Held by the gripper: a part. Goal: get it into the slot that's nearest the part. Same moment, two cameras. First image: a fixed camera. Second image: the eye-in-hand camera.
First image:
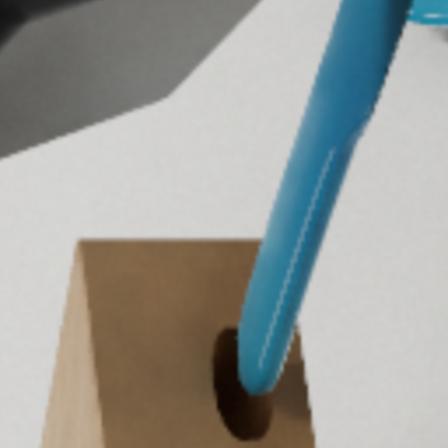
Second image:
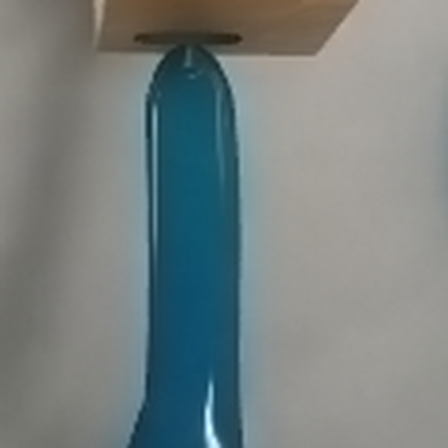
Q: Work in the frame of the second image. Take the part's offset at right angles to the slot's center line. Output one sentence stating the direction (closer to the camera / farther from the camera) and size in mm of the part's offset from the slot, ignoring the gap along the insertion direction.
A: The part is 0.7 mm farther from the camera.

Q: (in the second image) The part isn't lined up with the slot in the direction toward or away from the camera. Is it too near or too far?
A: Too far

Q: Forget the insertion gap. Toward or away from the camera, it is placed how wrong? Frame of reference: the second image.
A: Too far away from the camera

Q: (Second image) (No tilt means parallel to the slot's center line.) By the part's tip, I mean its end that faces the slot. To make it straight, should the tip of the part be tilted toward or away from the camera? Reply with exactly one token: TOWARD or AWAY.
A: AWAY

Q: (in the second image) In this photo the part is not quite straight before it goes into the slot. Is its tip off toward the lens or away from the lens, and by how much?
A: Toward the lens, 4°

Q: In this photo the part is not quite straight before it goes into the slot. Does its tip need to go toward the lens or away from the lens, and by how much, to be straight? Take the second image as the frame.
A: Away from the lens, 4°
